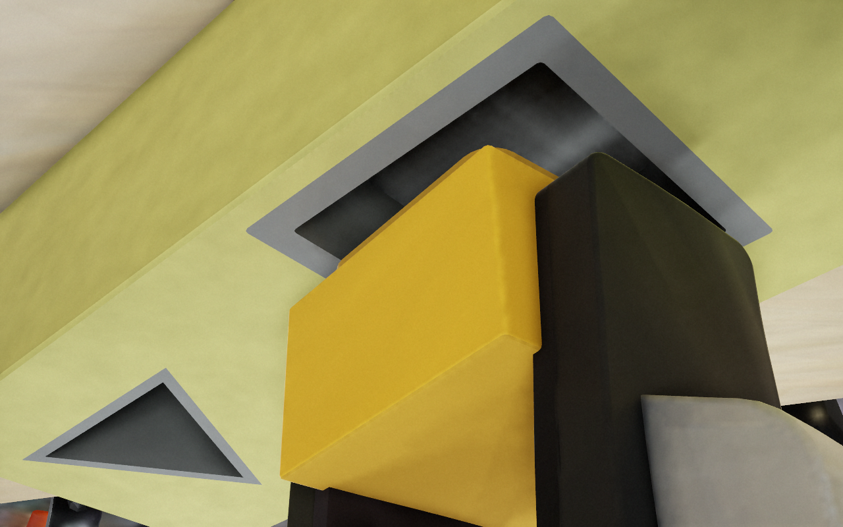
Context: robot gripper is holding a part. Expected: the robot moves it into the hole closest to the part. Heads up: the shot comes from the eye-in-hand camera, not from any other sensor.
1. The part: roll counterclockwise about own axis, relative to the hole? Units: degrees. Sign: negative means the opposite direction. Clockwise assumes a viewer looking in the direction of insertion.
9
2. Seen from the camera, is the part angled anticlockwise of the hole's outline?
Yes
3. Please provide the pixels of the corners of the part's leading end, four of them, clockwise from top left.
(325, 270), (486, 134), (675, 238), (506, 344)
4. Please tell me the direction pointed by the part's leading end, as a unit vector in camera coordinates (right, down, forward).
[-0.03, -0.81, 0.59]
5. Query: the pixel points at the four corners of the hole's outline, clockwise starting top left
(292, 230), (541, 60), (727, 231), (492, 351)
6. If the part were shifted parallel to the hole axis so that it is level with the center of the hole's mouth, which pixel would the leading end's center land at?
(496, 245)
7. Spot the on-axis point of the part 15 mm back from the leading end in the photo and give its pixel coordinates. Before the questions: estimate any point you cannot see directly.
(509, 378)
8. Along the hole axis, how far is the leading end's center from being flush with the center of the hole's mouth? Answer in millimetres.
1 mm
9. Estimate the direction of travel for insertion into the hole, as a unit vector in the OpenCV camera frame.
[-0.03, -0.79, 0.62]
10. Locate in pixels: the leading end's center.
(497, 254)
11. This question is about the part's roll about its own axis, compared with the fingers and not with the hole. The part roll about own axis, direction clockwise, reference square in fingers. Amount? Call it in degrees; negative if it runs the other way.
0
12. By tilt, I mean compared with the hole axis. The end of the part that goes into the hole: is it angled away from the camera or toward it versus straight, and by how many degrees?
Toward the camera, 2°
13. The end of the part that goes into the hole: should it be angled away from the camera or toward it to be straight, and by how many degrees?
Away from the camera, 2°
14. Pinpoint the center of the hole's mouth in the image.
(512, 231)
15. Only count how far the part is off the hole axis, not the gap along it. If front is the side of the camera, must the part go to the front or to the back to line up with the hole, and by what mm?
To the front, 2 mm.
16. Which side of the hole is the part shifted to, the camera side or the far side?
The far side, 2 mm.
